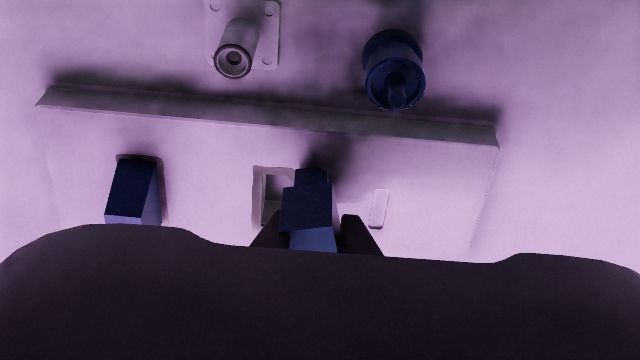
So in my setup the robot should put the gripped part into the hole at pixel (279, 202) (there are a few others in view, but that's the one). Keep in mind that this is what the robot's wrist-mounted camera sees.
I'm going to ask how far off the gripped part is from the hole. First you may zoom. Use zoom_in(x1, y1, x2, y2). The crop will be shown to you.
zoom_in(200, 80, 420, 300)
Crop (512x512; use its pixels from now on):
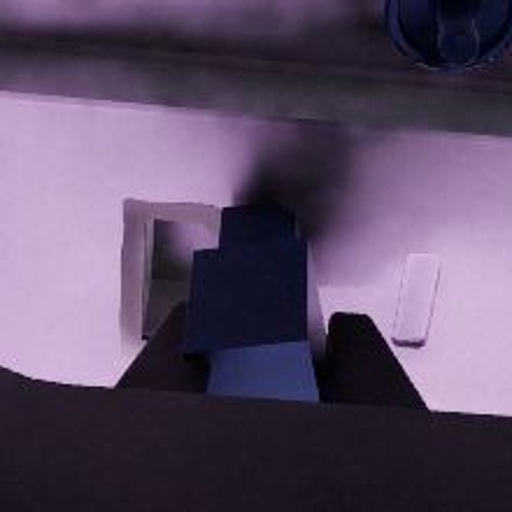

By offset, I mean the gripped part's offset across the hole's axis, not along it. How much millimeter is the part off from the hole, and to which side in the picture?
9.4 mm to the right

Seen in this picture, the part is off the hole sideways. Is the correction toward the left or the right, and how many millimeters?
Toward the left, 9.4 mm

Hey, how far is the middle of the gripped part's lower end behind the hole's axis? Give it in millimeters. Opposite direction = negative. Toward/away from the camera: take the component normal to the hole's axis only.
-6.3

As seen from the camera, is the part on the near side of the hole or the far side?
near
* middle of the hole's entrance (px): (185, 285)
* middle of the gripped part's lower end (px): (269, 262)
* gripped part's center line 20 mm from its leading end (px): (264, 381)
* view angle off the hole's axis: 39 deg
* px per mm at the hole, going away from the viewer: 6.6
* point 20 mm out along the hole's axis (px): (169, 404)
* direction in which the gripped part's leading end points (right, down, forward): [0.02, -0.59, 0.81]
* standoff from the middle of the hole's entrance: 2.0 mm
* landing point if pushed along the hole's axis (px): (270, 251)
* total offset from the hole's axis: 11.3 mm
